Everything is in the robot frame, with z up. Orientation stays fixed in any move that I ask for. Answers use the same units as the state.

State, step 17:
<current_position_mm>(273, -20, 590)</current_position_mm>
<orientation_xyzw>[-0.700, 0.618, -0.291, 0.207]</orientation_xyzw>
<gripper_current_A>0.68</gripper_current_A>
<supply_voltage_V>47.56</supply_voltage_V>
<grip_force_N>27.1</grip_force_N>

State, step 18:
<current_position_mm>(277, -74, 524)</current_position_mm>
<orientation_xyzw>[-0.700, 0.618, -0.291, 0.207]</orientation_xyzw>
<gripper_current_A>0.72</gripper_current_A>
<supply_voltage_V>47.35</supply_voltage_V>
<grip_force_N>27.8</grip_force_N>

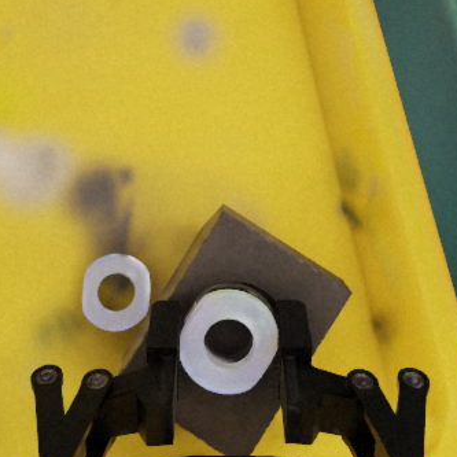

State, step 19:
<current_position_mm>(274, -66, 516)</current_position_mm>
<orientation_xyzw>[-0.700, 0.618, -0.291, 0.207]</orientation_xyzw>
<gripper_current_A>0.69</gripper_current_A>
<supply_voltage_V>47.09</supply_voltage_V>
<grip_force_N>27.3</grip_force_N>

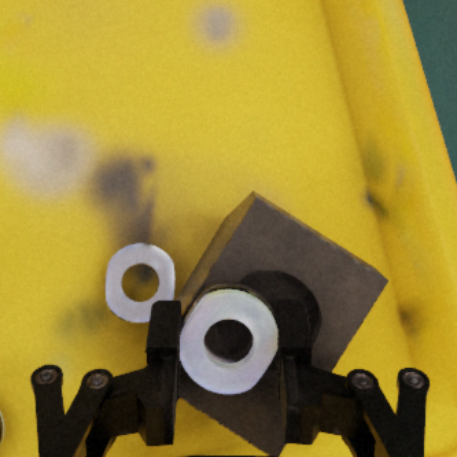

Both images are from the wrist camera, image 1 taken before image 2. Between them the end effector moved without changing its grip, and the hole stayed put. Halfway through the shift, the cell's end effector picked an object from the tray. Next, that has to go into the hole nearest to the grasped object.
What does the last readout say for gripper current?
0.69 A

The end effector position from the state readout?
(274, -66, 516)

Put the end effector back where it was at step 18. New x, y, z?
(277, -74, 524)
